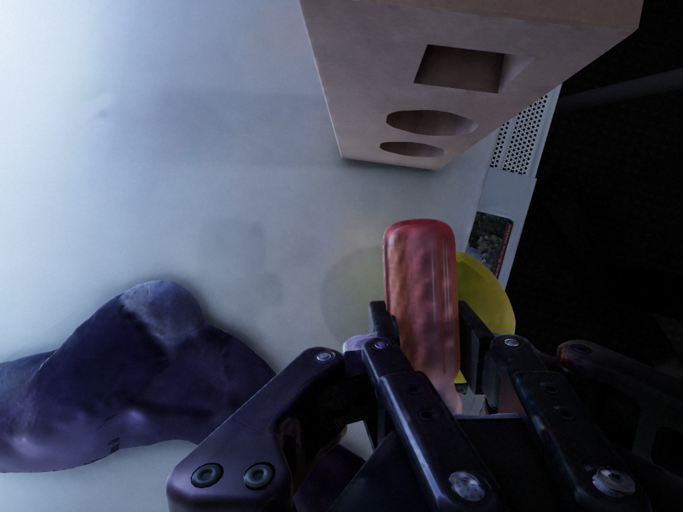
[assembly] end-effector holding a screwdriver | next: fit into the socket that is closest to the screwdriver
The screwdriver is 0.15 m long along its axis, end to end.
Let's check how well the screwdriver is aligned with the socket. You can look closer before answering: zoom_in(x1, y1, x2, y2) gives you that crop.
zoom_in(170, 0, 570, 400)
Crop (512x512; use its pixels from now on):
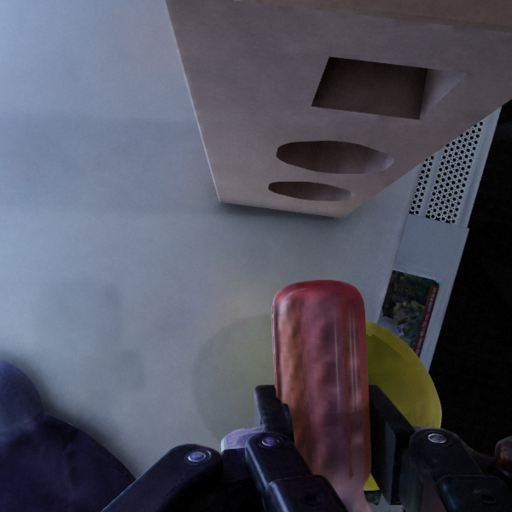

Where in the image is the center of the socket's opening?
(333, 159)

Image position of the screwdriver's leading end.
(315, 280)

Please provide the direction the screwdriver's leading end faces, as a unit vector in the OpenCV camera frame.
[-0.05, -1.00, -0.01]

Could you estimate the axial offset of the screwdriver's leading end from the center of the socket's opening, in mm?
35.2

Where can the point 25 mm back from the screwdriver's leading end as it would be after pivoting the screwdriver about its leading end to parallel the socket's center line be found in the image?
(303, 359)

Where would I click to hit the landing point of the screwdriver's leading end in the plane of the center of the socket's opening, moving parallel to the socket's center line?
(333, 165)

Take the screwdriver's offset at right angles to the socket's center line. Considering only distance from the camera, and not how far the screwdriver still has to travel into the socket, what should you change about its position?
Move it closer to the camera

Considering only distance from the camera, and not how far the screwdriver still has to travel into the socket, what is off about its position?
It is too far from the camera

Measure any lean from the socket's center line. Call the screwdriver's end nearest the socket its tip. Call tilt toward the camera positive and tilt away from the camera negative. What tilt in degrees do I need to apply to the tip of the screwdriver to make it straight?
+2°

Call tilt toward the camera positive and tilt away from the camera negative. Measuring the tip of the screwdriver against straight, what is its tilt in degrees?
-2°

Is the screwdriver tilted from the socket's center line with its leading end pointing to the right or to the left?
Left

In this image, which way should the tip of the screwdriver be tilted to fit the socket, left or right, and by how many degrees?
Right, 11 degrees
